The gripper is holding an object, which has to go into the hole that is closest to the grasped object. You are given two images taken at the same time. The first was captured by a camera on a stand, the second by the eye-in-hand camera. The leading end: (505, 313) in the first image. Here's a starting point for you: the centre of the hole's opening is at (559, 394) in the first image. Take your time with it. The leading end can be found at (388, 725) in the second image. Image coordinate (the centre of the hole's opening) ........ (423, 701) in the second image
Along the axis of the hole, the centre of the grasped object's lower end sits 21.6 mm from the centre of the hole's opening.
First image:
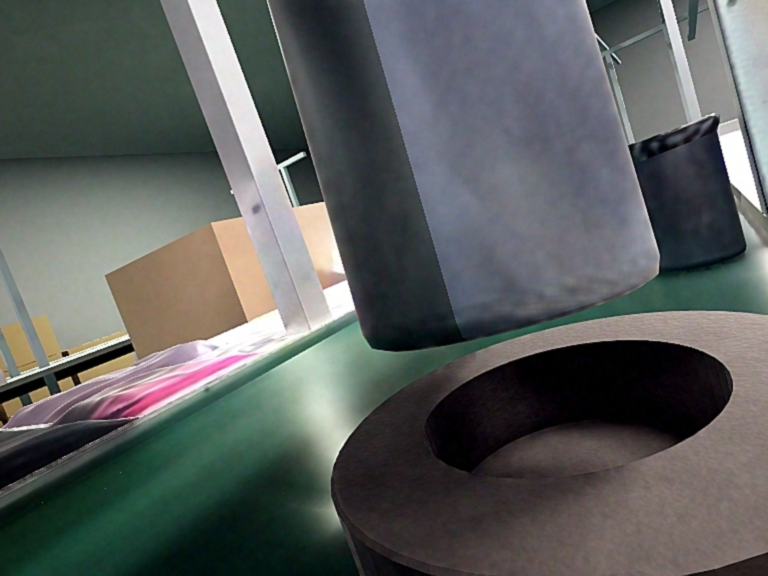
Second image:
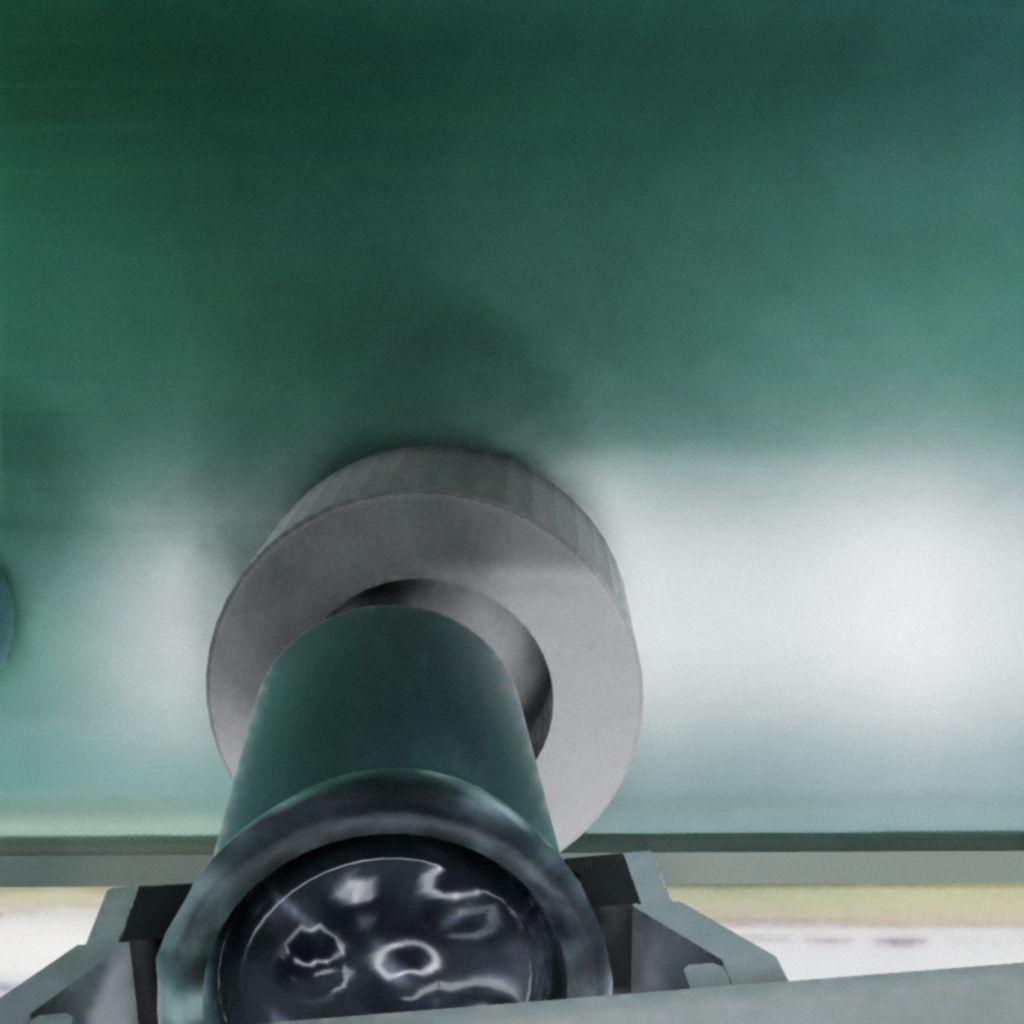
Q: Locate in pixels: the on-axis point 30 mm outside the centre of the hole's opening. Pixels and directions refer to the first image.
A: (519, 264)
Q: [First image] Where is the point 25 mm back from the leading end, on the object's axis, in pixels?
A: (472, 198)
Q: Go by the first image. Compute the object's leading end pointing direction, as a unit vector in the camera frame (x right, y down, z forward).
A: [0.28, 0.96, -0.01]
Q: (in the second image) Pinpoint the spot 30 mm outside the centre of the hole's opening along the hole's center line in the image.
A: (411, 759)
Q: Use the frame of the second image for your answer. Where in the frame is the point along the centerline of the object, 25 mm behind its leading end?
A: (388, 777)
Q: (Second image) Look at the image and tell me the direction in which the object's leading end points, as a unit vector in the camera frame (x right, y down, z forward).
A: [-0.10, -0.25, 0.96]
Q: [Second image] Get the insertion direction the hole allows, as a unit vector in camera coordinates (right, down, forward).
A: [0.02, -0.27, 0.96]
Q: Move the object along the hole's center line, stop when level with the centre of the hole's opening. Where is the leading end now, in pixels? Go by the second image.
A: (399, 686)
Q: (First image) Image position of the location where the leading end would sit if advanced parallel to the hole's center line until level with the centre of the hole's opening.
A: (535, 408)
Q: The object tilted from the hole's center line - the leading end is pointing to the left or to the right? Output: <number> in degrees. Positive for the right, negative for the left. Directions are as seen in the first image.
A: -1
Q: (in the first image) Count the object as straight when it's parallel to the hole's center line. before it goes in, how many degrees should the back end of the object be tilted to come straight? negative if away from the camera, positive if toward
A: +7°
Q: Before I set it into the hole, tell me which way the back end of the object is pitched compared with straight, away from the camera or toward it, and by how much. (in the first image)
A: Away from the camera by 7°
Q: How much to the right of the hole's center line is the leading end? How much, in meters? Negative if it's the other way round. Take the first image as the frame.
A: -0.0057
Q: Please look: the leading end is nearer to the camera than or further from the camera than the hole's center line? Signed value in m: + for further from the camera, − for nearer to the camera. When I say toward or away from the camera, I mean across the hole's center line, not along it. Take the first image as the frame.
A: -0.0040
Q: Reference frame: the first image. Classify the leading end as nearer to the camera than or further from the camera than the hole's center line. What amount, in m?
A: 0.0040 m nearer
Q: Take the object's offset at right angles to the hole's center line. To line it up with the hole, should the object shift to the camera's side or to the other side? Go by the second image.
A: the other side
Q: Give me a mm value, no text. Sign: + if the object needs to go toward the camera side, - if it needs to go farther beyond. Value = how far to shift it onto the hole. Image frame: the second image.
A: -2.3
